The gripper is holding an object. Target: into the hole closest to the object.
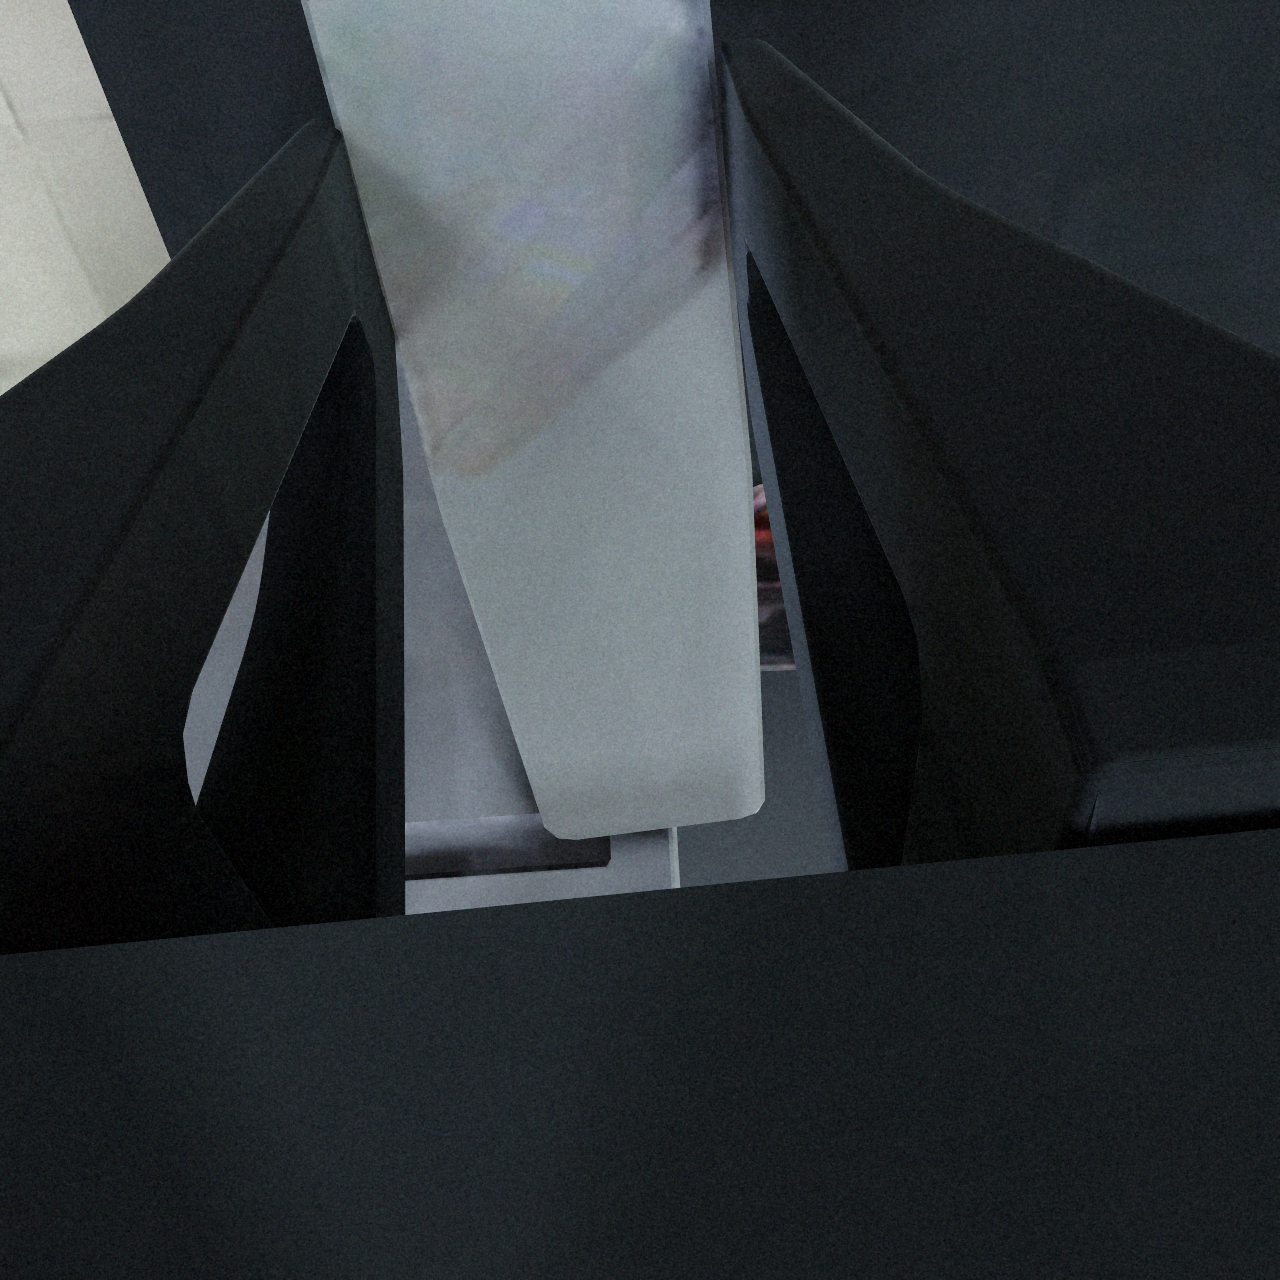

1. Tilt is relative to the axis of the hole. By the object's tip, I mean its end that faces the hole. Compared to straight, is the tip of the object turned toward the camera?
Yes
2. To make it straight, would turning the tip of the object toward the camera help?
No
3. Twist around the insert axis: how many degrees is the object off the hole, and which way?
2°, counterclockwise
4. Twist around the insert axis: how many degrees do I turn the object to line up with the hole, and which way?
2°, clockwise
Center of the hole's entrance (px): (486, 845)
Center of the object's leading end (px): (651, 819)
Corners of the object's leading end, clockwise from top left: (553, 814), (748, 794), (751, 824), (553, 844)
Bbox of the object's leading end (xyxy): [553, 794, 751, 844]
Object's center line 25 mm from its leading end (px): (630, 684)
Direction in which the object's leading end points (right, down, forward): [0.09, 0.63, 0.77]
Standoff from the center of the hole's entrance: 1.4 mm
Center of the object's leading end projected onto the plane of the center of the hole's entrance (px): (652, 824)
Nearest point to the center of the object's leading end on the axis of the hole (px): (484, 840)
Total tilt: 7°
